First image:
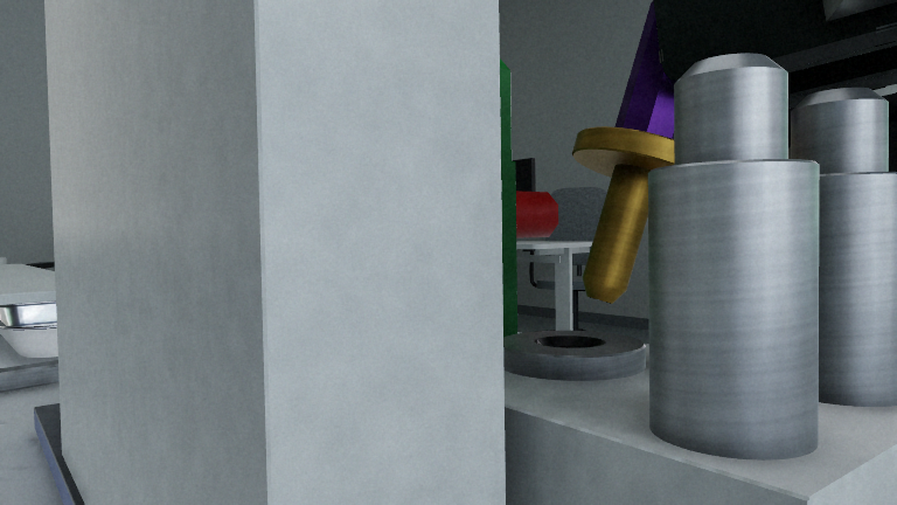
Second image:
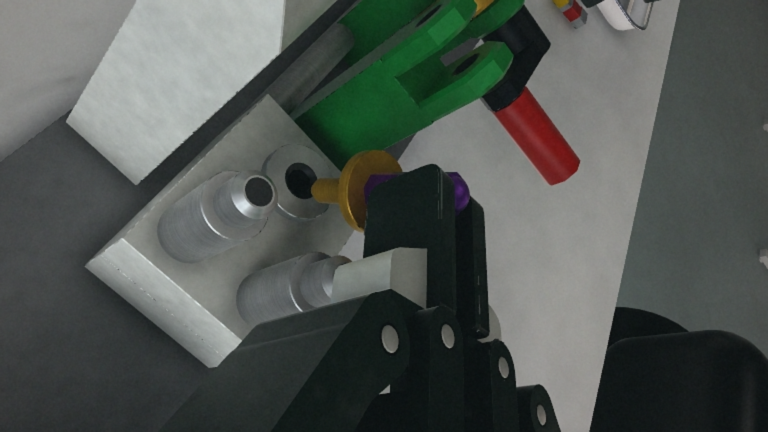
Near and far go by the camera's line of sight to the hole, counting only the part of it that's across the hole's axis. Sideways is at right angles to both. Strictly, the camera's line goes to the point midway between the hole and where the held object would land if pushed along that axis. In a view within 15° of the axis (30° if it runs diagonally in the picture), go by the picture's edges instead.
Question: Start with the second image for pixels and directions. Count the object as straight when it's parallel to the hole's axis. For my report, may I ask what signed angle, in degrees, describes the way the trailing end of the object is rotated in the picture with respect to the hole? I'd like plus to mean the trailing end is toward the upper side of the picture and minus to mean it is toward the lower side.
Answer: -17°
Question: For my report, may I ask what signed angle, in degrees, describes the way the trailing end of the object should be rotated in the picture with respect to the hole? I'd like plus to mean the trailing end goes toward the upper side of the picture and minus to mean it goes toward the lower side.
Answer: +17°
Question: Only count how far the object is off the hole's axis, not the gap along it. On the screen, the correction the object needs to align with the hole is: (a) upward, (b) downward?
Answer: (a) upward
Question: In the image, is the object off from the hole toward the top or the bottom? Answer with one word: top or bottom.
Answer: bottom
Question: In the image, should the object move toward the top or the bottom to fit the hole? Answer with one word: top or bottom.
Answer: top
